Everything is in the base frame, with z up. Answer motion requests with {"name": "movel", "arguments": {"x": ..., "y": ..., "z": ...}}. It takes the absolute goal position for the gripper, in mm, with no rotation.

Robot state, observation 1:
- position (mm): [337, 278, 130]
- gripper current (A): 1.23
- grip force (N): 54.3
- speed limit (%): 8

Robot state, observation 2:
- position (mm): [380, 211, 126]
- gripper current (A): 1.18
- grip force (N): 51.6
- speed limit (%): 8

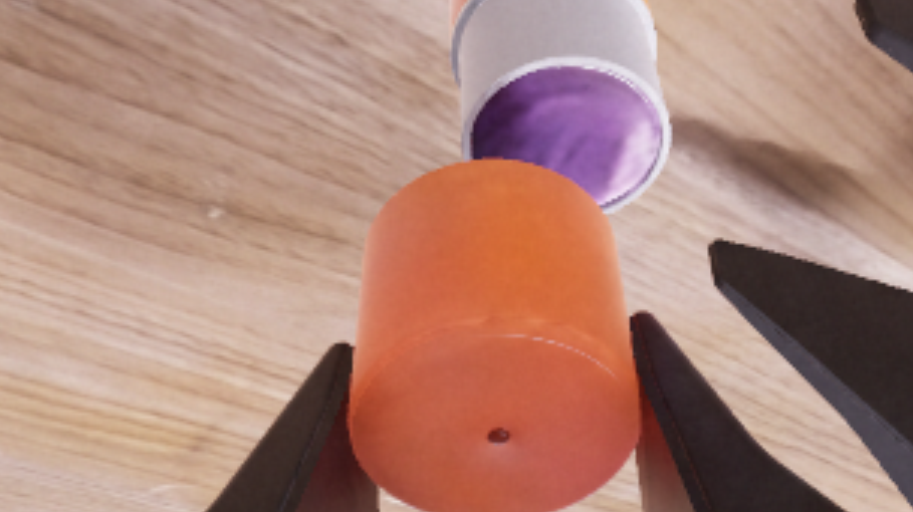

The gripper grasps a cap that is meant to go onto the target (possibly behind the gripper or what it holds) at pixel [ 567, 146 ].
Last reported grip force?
51.6 N
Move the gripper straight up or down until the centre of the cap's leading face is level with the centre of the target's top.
{"name": "movel", "arguments": {"x": 380, "y": 211, "z": 110}}
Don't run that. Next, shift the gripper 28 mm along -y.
{"name": "movel", "arguments": {"x": 380, "y": 183, "z": 126}}
